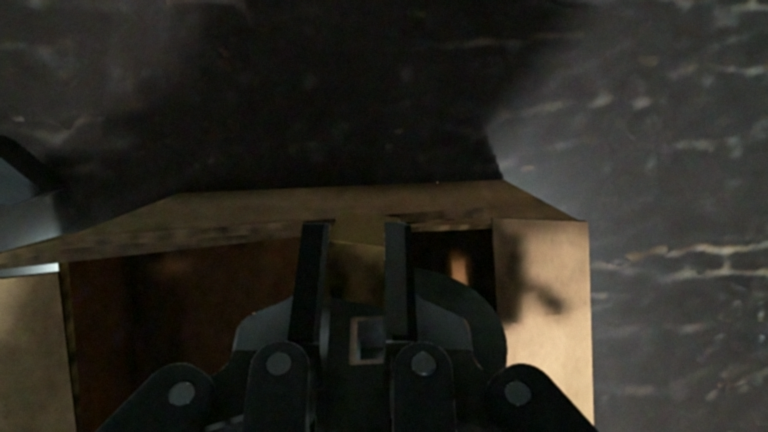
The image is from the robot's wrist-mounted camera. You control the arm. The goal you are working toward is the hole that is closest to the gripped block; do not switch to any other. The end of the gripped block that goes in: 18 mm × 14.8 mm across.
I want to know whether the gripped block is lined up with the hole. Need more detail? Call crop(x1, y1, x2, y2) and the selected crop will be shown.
crop(300, 190, 510, 400)
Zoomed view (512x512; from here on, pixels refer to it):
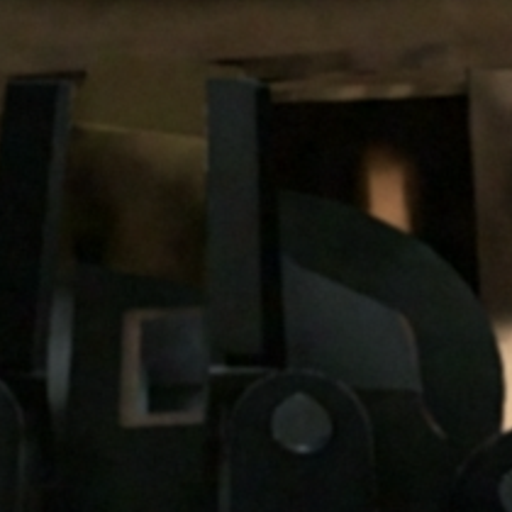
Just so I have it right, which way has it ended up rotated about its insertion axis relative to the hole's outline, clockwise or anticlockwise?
Clockwise
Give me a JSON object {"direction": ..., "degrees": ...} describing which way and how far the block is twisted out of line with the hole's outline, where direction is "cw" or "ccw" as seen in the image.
{"direction": "cw", "degrees": 15}
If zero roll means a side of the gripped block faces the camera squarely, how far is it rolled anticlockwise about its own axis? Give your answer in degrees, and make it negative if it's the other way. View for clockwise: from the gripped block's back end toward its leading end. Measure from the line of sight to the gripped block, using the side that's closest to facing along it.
-14
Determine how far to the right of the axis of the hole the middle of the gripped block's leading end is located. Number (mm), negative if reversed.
-6
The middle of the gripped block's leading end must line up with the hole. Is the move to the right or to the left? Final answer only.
Right
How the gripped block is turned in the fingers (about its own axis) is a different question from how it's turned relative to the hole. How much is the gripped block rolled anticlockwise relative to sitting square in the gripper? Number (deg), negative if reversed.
-15
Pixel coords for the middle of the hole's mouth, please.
(216, 360)
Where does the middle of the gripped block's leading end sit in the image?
(155, 235)
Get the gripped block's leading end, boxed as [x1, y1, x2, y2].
[61, 182, 244, 293]
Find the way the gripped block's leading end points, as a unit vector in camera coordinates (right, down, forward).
[-0.06, 0.83, 0.55]
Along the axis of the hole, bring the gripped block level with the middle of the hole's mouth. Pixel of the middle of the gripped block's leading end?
(168, 362)
